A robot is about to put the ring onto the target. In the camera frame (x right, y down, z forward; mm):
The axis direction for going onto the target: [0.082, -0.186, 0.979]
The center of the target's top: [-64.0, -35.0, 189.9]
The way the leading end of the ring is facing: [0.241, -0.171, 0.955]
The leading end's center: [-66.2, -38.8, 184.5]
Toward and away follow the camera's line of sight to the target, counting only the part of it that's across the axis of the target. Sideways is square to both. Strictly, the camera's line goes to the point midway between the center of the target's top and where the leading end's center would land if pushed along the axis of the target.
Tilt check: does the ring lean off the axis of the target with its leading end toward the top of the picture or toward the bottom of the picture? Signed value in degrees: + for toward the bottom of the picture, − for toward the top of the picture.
0
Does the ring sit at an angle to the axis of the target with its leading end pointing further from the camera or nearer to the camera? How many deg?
9° nearer
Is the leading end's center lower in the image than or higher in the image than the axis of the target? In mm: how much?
5 mm higher
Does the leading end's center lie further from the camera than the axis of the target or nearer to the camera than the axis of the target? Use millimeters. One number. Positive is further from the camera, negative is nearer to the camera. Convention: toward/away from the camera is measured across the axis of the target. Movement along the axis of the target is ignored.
2
